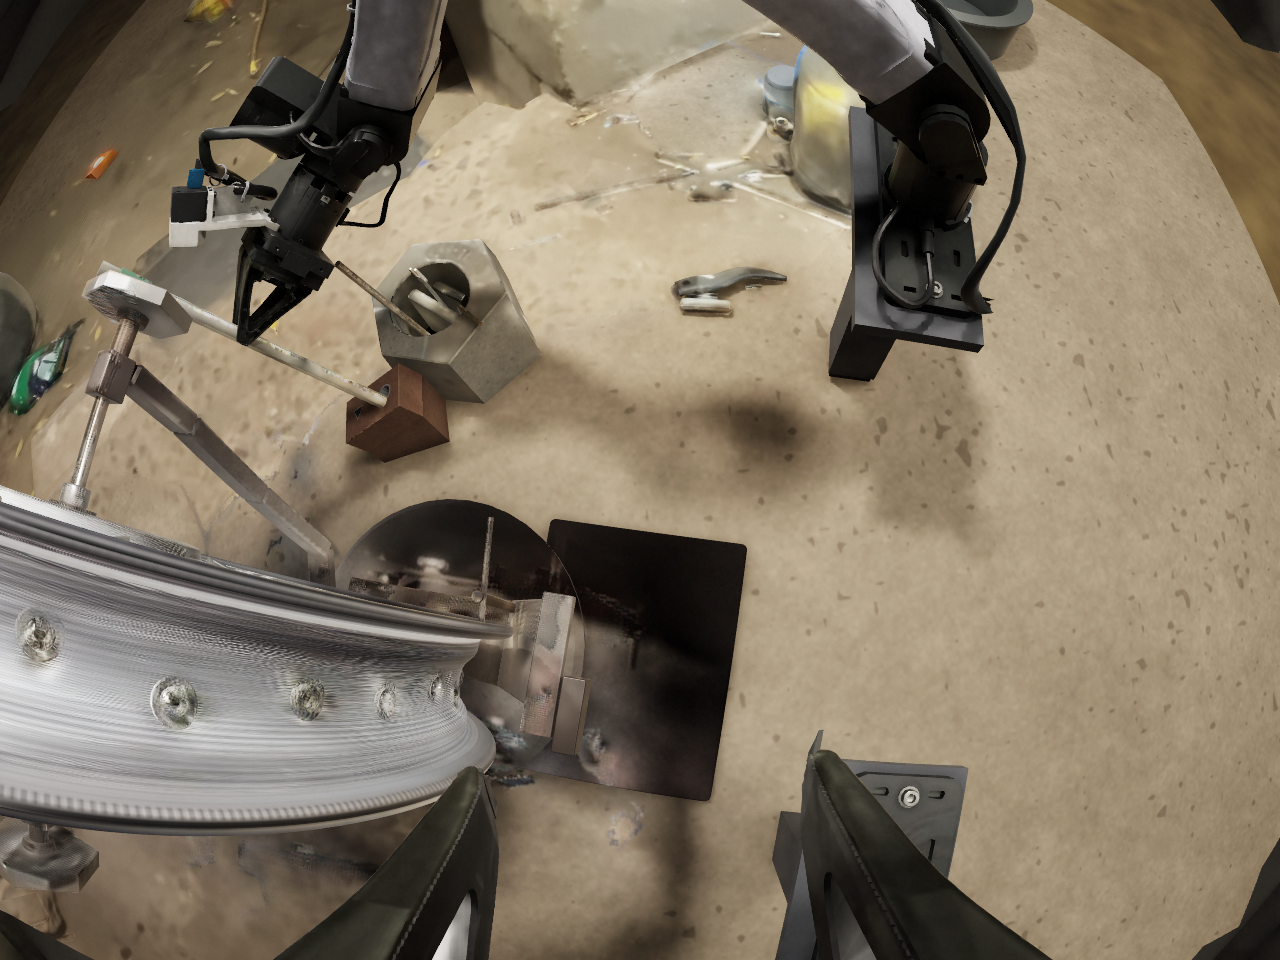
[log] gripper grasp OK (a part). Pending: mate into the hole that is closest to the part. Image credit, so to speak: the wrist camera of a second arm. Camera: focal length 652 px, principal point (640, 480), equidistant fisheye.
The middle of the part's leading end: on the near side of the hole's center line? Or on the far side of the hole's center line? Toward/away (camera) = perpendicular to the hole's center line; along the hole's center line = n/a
Near side
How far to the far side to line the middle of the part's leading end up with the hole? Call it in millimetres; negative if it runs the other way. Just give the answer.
5.8
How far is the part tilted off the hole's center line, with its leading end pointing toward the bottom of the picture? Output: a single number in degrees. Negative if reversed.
1
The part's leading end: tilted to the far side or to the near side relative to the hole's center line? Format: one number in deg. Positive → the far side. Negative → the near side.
0
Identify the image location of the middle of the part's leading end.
(382, 401)
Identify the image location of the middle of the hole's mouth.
(384, 393)
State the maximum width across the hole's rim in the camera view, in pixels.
16
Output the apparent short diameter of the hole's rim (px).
8
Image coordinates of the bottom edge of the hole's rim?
(380, 400)
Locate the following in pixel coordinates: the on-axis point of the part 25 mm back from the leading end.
(363, 392)
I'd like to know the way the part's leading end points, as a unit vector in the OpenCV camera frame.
[0.51, 0.28, 0.82]
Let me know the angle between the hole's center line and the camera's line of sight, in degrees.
59
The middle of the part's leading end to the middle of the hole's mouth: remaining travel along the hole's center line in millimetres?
1.0 mm
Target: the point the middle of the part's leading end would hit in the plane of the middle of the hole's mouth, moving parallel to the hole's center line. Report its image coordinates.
(383, 402)
